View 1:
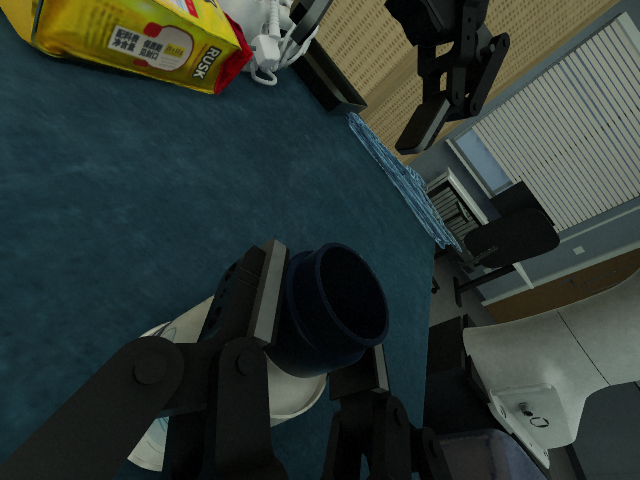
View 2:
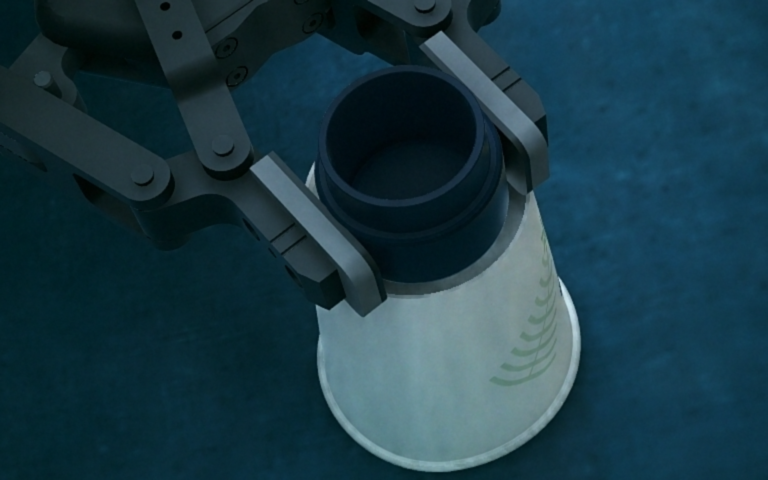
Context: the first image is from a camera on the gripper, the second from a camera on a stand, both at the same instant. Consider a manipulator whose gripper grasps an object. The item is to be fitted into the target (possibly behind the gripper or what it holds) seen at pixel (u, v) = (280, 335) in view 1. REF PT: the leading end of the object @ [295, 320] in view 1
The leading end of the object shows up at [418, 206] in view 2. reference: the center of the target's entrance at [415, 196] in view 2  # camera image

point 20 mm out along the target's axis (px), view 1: [316, 317]
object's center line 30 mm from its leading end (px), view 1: [353, 290]
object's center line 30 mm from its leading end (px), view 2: [401, 136]
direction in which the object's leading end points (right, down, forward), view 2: [0.14, 0.48, 0.86]
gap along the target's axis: 5 mm
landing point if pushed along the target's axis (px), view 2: [420, 217]
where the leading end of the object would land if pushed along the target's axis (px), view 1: [287, 325]
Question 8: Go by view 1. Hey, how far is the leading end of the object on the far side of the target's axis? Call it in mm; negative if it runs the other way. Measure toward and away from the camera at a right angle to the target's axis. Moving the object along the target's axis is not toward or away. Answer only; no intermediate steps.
5
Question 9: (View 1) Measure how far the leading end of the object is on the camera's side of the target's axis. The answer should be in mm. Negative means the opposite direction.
-5
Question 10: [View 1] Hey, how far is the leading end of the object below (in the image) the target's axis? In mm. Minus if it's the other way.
-2
